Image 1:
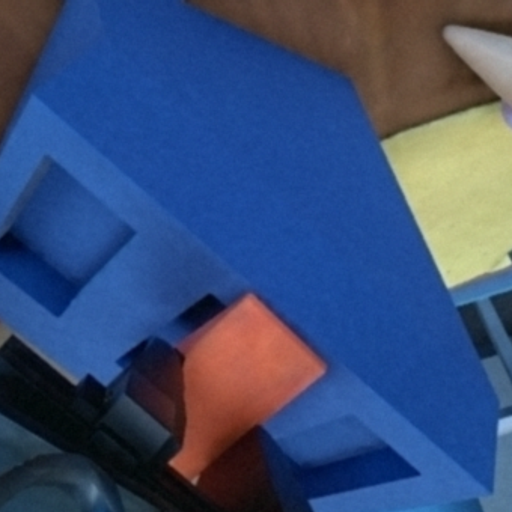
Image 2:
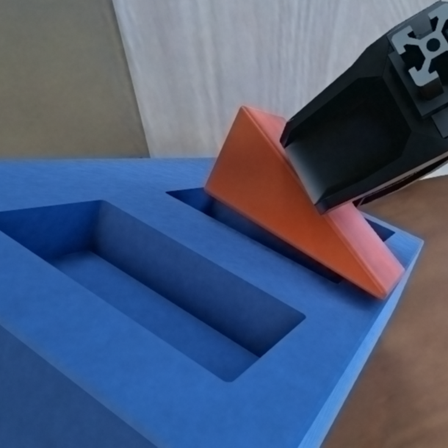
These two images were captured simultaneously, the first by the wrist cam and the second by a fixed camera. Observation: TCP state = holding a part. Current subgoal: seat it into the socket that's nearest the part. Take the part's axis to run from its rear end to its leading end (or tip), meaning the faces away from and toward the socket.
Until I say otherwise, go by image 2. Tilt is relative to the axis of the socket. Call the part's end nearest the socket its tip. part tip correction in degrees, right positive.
5

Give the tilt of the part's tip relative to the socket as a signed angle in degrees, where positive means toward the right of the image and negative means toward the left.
-5°

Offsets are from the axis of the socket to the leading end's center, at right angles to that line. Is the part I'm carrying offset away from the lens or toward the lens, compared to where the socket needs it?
It's offset toward the lens.

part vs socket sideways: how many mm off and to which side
11.0 mm, right
